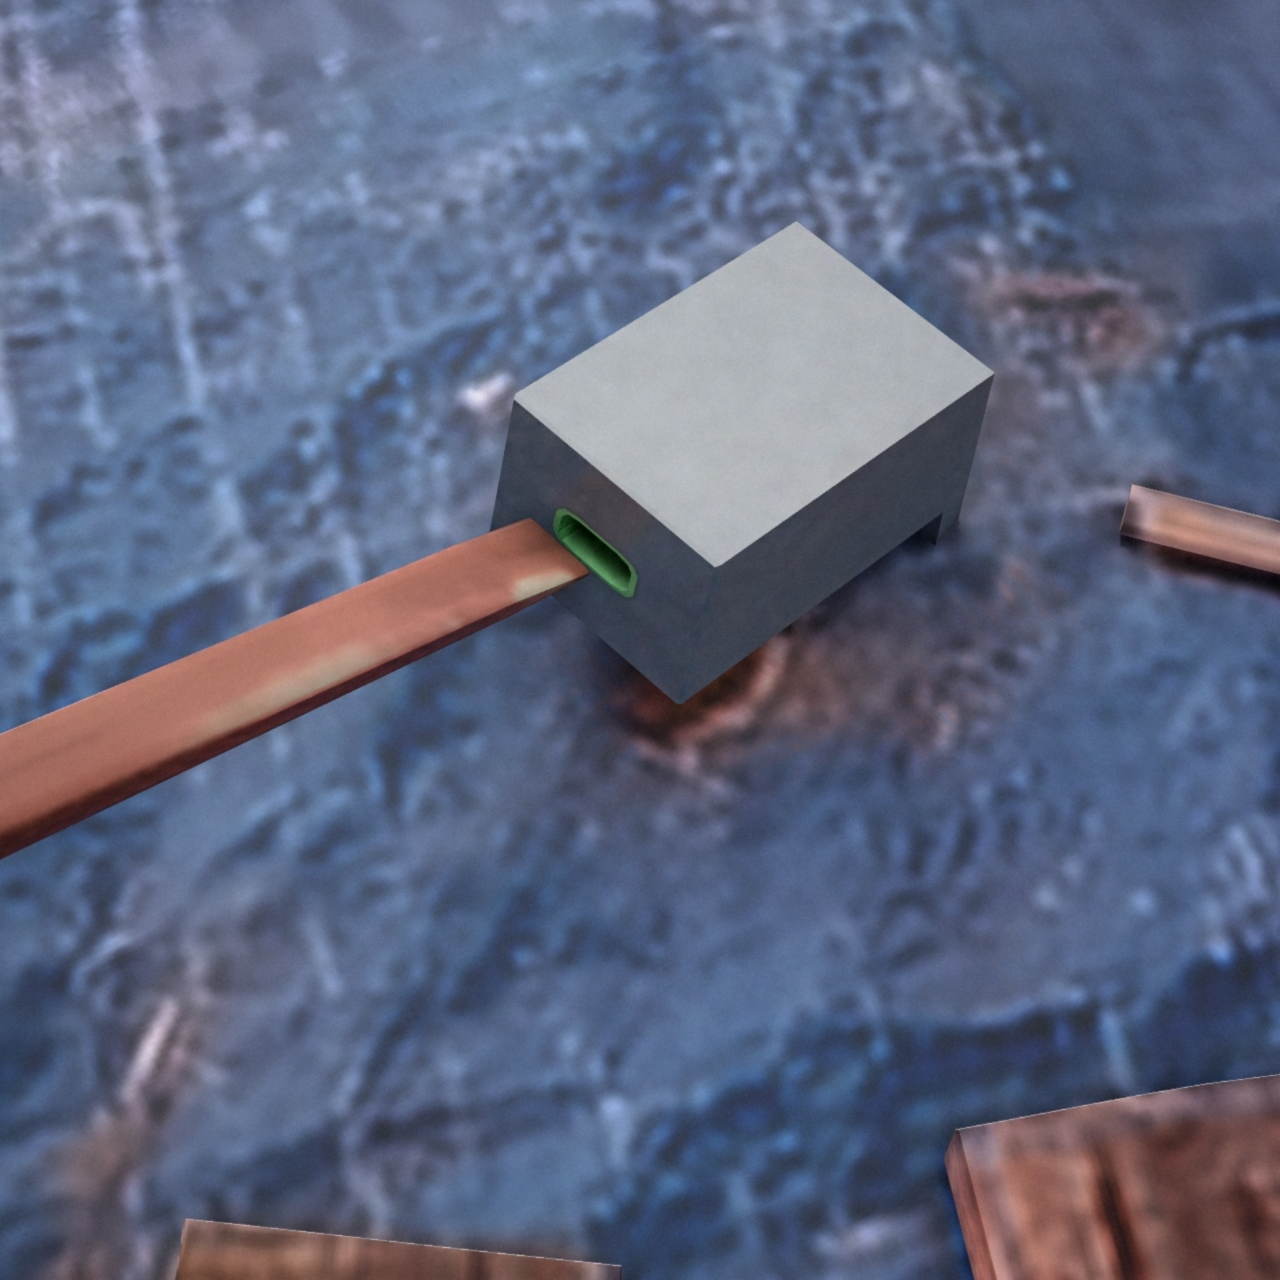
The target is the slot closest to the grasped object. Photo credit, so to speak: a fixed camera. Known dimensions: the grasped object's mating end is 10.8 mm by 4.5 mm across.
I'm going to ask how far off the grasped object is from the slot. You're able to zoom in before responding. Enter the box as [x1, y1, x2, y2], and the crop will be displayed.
[300, 410, 690, 800]
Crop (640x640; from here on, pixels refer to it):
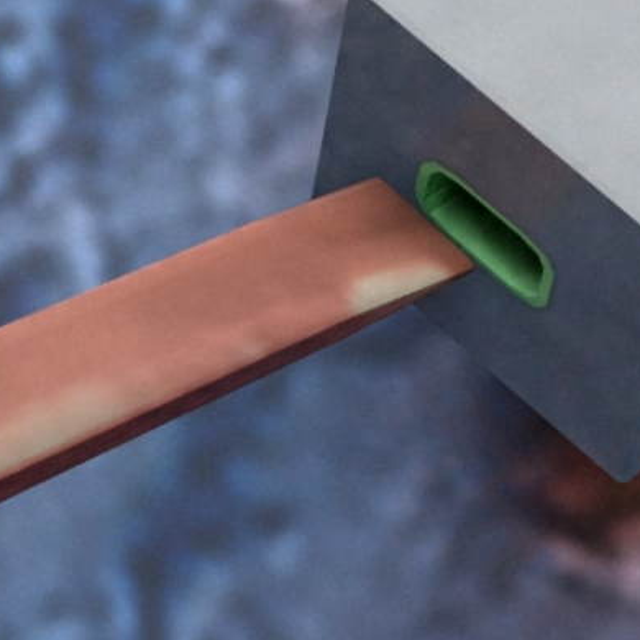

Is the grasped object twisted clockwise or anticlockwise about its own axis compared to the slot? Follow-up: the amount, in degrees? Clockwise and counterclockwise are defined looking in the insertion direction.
2° clockwise

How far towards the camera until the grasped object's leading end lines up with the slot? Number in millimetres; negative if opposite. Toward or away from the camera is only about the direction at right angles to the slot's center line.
+2.0

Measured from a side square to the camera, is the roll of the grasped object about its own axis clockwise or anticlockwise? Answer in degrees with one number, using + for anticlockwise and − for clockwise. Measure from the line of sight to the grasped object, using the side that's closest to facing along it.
+32

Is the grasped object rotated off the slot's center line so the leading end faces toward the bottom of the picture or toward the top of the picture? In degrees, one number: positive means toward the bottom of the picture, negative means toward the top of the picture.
+7

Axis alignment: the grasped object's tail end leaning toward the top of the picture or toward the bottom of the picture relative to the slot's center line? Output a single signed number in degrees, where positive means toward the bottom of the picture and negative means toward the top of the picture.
-7

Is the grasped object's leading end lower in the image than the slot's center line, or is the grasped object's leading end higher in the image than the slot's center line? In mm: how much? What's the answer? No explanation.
2.9 mm higher

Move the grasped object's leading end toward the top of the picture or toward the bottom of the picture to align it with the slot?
Down

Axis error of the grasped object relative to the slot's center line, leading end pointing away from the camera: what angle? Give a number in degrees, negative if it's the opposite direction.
+13

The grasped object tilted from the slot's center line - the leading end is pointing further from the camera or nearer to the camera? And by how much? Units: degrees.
13° further

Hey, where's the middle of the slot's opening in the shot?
(483, 233)

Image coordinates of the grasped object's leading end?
(425, 223)

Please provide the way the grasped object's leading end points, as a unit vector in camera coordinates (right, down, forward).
[0.63, -0.31, 0.71]

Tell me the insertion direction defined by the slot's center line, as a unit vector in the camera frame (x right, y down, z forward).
[0.69, -0.48, 0.54]

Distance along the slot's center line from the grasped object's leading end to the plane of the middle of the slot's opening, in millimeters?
2.4 mm

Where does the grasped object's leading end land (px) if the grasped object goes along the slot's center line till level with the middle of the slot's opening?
(448, 208)

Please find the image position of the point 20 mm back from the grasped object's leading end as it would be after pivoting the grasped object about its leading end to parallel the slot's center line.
(223, 357)
